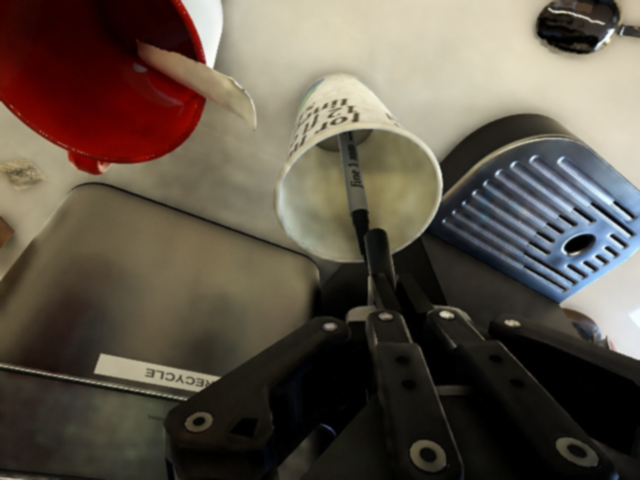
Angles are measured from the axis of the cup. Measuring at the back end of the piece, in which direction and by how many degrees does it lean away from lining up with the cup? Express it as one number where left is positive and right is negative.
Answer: +3°

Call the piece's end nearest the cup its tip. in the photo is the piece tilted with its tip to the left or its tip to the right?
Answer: right

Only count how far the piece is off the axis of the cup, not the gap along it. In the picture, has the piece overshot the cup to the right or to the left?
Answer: It has overshot to the right.

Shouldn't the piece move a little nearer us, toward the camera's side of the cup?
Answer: Yes

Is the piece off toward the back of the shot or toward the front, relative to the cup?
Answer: Toward the back
